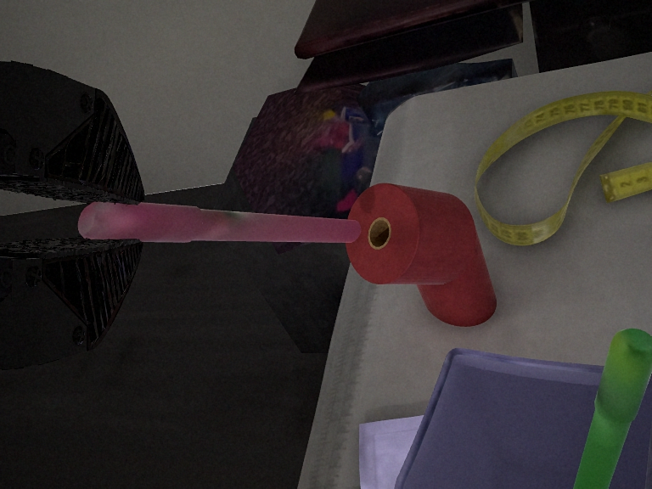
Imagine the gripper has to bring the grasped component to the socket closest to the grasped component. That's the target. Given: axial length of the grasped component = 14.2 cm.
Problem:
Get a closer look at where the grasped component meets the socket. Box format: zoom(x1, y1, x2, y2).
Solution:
zoom(290, 170, 420, 300)
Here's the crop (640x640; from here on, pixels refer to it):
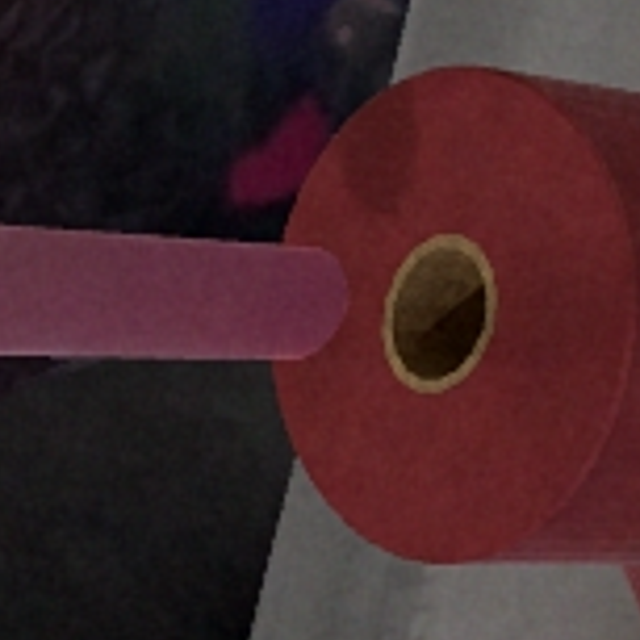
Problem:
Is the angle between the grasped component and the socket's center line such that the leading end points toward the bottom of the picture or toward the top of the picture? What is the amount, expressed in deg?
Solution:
up, 1°
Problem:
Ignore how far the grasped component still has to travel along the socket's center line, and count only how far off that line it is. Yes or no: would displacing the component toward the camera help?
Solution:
Yes
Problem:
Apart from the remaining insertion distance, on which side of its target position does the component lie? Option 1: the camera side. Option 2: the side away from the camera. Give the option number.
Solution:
2
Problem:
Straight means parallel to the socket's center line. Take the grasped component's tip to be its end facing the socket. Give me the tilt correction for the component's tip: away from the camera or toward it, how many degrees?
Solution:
Toward the camera, 12°
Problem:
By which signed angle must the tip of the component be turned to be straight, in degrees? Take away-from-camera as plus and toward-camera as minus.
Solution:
-12°
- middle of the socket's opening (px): (438, 313)
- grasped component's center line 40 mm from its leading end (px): (64, 288)
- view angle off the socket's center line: 44°
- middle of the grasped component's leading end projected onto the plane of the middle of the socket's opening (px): (425, 311)
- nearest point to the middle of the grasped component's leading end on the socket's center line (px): (334, 305)
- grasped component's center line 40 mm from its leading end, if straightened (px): (1, 275)
